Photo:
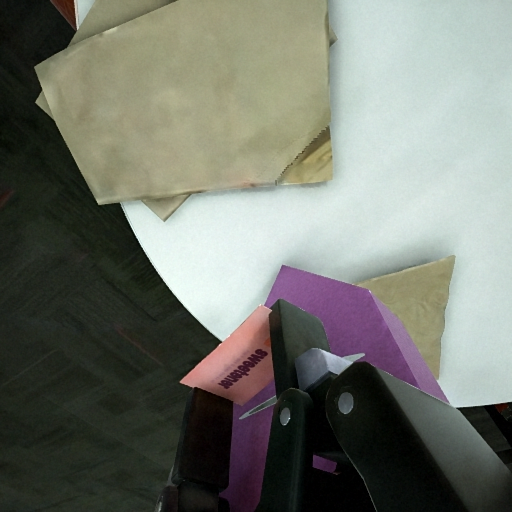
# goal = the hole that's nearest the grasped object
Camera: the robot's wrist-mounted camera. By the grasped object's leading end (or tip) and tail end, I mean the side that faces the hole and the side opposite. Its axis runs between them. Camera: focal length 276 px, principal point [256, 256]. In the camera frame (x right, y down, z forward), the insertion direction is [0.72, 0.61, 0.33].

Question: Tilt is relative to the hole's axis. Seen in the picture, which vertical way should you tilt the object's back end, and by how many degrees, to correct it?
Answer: Up, 9°
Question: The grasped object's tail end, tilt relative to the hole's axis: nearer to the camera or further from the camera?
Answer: Further
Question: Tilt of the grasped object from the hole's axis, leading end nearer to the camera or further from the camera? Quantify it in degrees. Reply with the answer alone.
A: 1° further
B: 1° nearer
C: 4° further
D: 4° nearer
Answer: D
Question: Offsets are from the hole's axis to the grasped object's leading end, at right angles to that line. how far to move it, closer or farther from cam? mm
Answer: farther, 4 mm
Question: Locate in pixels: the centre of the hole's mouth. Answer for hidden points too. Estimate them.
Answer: [293, 390]
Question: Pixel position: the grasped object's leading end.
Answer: [278, 376]
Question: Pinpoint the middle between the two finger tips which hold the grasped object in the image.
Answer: [249, 349]
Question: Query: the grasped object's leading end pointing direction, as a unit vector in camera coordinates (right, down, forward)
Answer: [0.82, 0.48, 0.31]
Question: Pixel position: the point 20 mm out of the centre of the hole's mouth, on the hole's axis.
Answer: [264, 370]
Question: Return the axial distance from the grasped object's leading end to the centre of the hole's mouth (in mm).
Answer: 15 mm
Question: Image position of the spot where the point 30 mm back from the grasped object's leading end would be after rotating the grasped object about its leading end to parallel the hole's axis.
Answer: [229, 342]
